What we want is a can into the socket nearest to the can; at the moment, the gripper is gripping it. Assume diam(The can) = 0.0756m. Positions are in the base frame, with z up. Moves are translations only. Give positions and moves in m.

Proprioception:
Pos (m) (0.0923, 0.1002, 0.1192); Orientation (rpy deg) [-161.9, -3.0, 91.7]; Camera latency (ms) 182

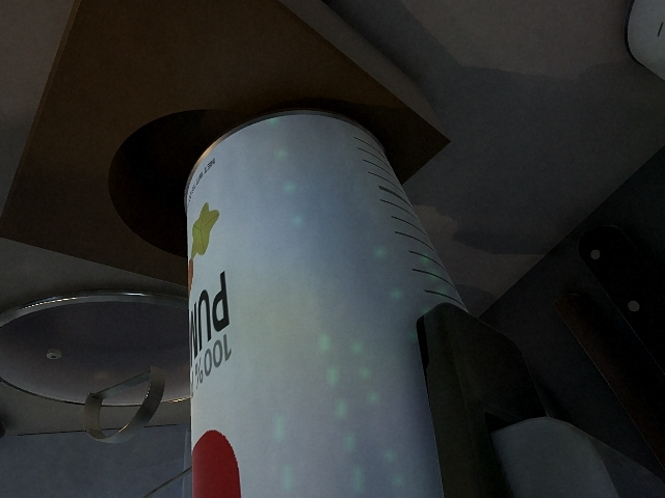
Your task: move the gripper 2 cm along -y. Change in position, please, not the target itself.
(0.0000, -0.0200, 0.0000)

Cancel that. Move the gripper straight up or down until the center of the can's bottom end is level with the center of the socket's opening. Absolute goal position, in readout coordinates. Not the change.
(0.0923, 0.1002, 0.1118)
